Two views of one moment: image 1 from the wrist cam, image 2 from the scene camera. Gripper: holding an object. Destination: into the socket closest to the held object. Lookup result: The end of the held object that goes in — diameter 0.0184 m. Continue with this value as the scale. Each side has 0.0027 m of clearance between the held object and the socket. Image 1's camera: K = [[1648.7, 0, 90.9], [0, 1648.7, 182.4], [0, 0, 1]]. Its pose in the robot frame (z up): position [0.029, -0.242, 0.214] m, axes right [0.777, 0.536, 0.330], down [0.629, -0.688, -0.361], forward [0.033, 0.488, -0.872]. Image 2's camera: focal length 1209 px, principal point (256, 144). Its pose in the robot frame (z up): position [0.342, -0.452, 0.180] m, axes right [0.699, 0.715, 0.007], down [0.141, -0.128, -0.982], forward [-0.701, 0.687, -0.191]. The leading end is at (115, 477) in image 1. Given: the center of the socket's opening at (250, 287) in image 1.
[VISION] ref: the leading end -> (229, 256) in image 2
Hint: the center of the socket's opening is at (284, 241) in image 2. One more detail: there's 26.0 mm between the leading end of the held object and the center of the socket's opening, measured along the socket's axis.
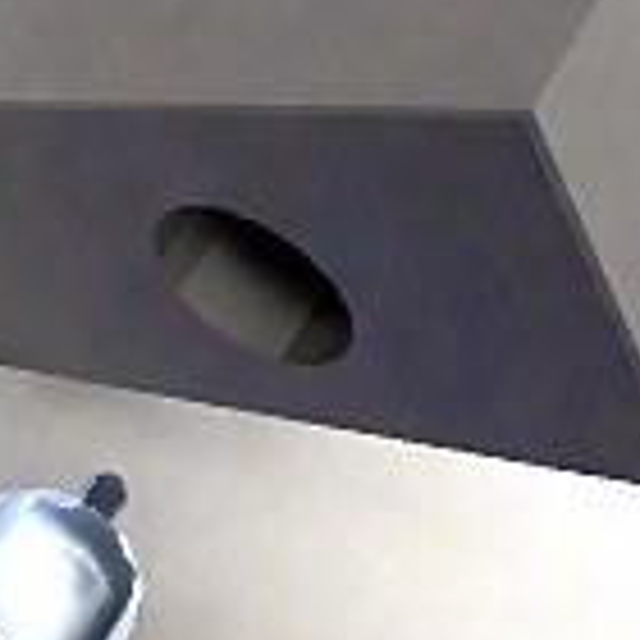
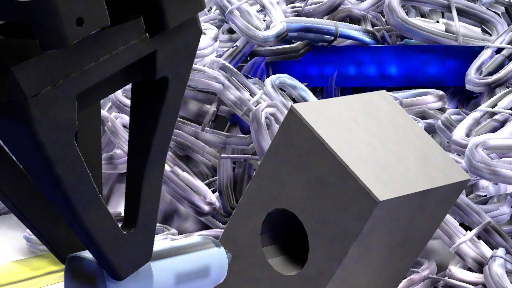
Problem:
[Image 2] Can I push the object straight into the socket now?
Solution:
Yes. It's lined up and straight, so push it straight in.
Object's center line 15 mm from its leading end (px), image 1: (32, 603)
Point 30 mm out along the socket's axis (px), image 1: (98, 511)
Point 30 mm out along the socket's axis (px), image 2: (221, 258)
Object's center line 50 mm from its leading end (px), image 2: (112, 285)
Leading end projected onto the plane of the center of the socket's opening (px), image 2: (283, 241)
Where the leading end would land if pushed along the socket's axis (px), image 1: (246, 285)

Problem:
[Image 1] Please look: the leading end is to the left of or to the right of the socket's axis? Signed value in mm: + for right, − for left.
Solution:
-0.5
